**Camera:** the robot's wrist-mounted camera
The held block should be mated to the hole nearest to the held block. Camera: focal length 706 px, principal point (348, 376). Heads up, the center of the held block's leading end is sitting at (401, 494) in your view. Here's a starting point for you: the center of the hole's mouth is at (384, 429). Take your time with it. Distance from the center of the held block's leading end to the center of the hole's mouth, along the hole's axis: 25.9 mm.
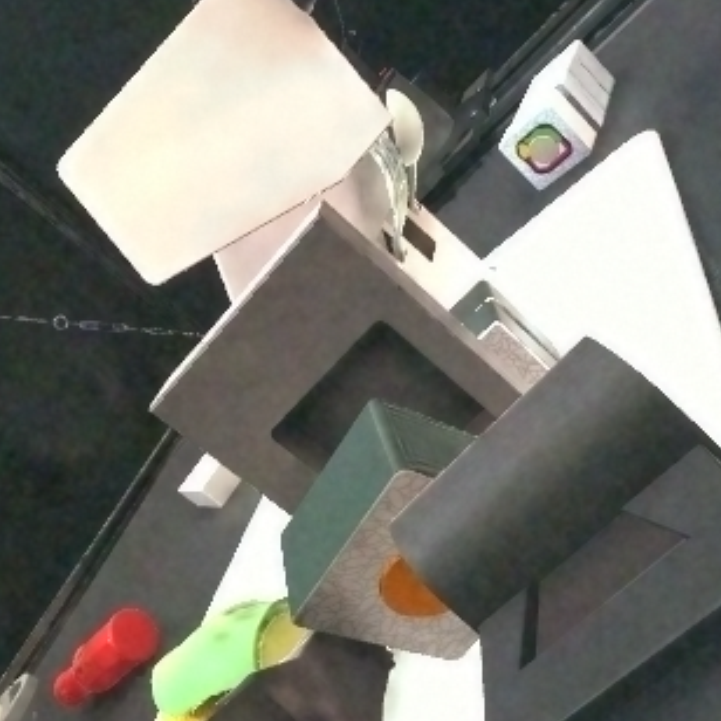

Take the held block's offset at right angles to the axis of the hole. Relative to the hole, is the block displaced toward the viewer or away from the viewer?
Away from the viewer

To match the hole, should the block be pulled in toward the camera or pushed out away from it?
Pulled in
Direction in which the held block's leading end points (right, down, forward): [-0.19, -0.52, 0.83]
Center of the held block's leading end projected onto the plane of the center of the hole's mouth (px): (395, 433)

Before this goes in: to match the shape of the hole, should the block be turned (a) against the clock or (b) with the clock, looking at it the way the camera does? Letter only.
b

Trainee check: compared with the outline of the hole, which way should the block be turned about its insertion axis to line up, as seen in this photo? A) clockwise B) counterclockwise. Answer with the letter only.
A

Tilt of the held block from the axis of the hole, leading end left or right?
Left

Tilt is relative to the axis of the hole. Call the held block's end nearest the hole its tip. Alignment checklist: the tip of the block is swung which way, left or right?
left

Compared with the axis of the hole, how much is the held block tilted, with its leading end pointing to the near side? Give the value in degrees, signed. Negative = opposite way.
10.5

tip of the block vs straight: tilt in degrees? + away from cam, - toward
-10.5°
